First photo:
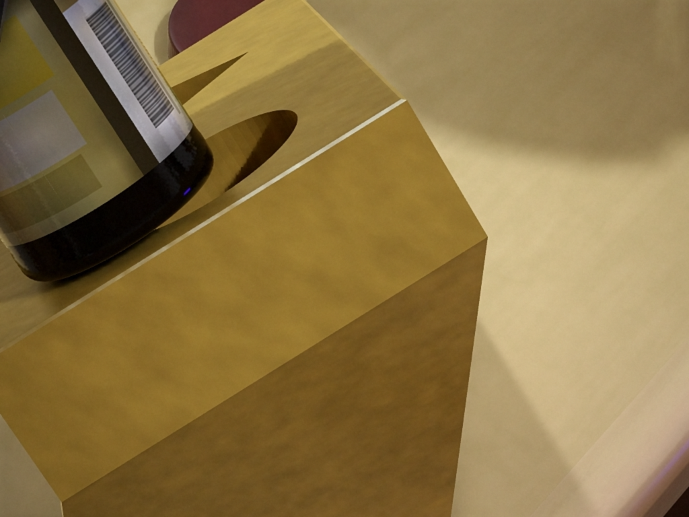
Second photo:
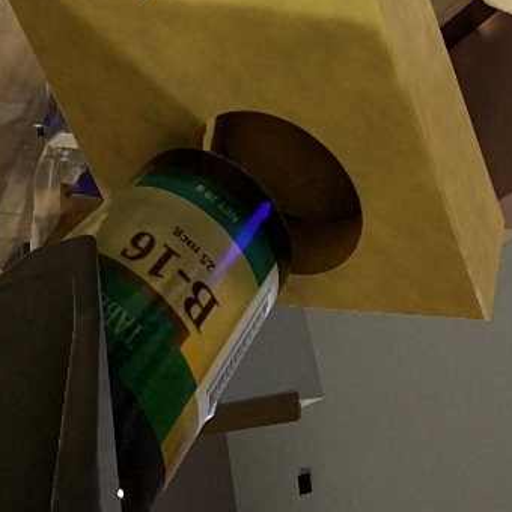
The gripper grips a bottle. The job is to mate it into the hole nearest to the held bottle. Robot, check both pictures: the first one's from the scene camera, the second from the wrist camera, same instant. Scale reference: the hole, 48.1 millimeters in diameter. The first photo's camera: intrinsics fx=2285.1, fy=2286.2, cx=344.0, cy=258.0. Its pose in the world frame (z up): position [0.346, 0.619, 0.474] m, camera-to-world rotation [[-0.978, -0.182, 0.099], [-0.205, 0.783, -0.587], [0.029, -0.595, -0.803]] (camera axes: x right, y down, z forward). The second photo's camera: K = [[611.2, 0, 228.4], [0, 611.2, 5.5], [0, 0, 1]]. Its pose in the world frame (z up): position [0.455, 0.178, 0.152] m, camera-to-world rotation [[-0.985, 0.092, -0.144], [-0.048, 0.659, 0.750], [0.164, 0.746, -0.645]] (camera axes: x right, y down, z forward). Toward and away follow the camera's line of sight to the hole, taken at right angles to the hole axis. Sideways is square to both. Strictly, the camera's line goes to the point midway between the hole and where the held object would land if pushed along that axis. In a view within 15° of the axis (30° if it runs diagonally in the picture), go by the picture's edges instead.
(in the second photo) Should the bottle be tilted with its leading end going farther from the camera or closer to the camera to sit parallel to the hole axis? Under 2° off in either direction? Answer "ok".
ok
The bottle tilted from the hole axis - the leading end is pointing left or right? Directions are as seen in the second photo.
right
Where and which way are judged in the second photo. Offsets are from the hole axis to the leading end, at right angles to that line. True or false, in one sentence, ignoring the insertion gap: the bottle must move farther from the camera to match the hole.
False, it must not move farther from the camera.
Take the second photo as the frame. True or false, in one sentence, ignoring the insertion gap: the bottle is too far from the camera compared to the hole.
True, it is too far from the camera.
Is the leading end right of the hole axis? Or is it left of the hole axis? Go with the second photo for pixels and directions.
left
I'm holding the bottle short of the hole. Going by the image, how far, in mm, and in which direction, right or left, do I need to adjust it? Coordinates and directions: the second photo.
7.2 mm, right
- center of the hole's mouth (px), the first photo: (201, 173)
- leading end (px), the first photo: (125, 223)
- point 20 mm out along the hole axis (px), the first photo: (151, 95)
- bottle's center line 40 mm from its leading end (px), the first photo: (21, 65)
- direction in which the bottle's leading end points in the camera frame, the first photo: [0.51, 0.81, 0.28]
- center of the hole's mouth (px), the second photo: (267, 195)
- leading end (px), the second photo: (215, 220)
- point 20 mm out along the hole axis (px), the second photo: (231, 250)
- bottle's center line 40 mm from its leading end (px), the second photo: (121, 335)
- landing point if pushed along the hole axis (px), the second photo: (216, 218)
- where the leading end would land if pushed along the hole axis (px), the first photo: (128, 227)
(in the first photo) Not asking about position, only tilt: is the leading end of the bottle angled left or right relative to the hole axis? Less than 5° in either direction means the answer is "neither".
neither
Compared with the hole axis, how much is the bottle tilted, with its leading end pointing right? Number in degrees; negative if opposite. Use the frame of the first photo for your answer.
0
